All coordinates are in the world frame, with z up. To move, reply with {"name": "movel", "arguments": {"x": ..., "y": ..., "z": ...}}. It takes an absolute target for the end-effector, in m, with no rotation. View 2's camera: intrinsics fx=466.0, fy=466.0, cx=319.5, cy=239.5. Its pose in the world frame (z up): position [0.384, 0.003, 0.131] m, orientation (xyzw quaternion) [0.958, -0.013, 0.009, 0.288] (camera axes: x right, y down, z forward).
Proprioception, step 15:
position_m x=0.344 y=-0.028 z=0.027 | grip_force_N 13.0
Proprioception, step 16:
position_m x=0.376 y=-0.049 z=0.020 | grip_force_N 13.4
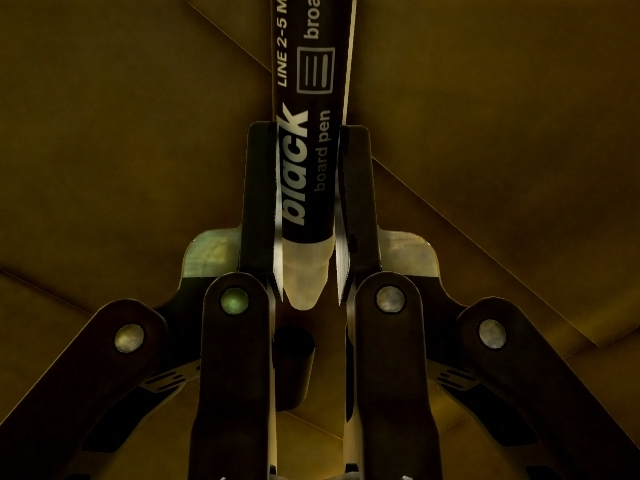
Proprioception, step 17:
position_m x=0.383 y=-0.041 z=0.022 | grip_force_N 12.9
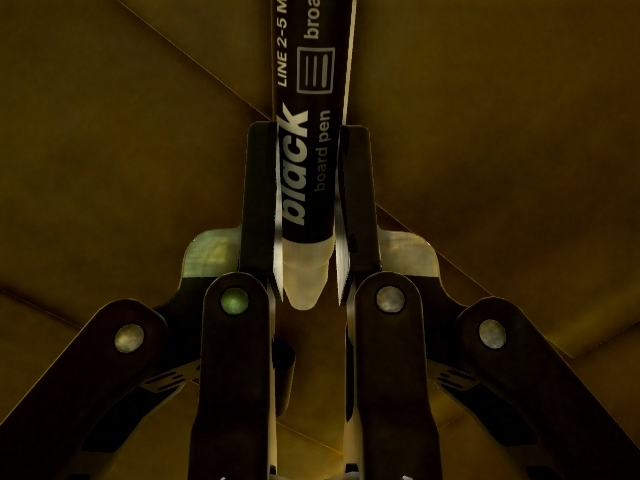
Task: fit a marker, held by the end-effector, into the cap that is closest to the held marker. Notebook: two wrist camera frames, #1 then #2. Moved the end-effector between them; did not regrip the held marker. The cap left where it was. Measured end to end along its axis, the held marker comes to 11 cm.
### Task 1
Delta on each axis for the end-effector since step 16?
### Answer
x=0.007 y=0.008 z=0.002
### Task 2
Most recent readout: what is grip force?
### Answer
12.9 N
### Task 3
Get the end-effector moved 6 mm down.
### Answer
{"name": "movel", "arguments": {"x": 0.383, "y": -0.041, "z": 0.016}}
